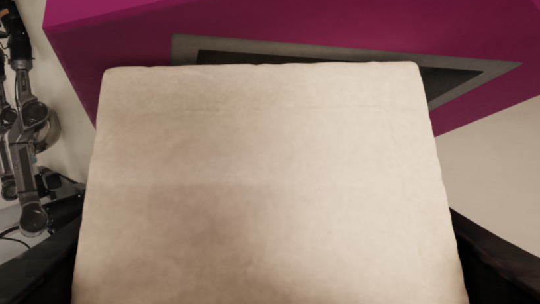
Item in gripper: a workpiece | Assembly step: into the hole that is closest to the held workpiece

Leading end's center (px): [257, 120]
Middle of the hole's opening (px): [301, 111]
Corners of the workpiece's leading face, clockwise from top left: [103, 66], [418, 58], [346, 152], [164, 155]
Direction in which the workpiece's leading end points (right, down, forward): [-0.02, -0.92, 0.39]
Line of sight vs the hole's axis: 71.2°
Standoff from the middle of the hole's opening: 4.1 mm
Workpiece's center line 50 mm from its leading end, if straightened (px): [262, 276]
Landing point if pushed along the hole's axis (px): [256, 109]

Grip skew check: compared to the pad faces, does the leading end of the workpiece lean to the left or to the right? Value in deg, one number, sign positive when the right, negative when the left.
-1.0

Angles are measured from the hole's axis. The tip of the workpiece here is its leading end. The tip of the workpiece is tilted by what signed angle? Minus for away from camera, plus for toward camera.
-3.9°

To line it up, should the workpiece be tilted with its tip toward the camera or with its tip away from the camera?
Tilt it 3.9° with its tip toward the camera.

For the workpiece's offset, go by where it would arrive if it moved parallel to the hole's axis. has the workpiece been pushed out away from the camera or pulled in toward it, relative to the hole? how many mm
pulled in toward the camera, 4.3 mm

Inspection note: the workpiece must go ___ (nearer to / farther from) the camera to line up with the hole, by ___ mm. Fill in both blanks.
Farther from, 4.3 mm

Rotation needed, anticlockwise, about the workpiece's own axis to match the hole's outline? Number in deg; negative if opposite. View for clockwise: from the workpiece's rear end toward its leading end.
-12.3

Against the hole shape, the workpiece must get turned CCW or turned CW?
CW
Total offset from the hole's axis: 16.2 mm
